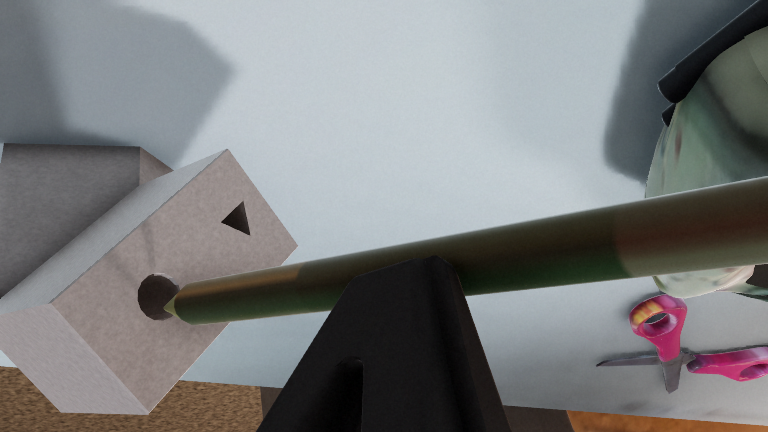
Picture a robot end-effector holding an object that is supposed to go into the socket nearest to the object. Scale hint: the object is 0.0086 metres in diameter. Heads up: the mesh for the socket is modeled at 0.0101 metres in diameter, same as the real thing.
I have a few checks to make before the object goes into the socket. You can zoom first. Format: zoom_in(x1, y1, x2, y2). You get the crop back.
zoom_in(110, 220, 280, 390)
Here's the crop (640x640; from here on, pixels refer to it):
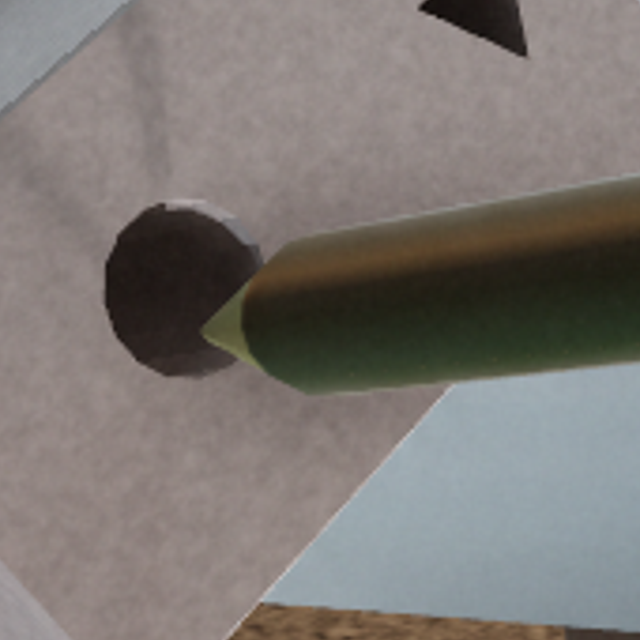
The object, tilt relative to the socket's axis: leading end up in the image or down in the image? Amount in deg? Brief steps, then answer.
Leading end at (208, 331)
30 mm back along its center line: (527, 284)
If it were straight, that would be at (520, 277)
The difference has a component of 8.4 px down in the image
At about 20.71 px/mm, that's 8.4 / 20.71 = 0.4 mm
Its rear end leans asin(0.4 / 30) = 1° that way, so its leading end points up in the image
Answer: Up, 1°
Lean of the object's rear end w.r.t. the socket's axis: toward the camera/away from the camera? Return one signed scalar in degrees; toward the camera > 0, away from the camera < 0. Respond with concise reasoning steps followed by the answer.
Leading end at (208, 331)
30 mm back along its center line: (527, 284)
If it were straight, that would be at (520, 277)
The difference has a component of 6.0 px away from the camera
At about 17.19 px/mm, that's 6.0 / 17.19 = 0.3 mm
Its rear end leans asin(0.3 / 30) = 1° that way, so its leading end points toward the camera
Answer: -1
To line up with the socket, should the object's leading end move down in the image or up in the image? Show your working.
Leading end at (208, 331), socket at (188, 288)
Gap along the axis ≈ 2.5 mm
Pushed straight in, it lands at (185, 335)
Its miss has a component of 45.8 px down in the image
Scale that way ≈ 17.71 px/mm
Offset = 45.8 / 17.71 = 2.6 mm
Answer: Up
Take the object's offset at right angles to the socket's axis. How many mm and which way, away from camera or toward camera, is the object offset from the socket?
0.6 mm toward the camera.
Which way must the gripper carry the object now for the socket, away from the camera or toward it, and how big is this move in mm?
Away from the camera, 0.6 mm.
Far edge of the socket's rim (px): (268, 274)
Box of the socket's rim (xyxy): [104, 199, 268, 378]
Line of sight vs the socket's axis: 29°
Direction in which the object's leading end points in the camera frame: [-0.72, 0.16, 0.68]
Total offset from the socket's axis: 2.7 mm
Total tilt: 1°
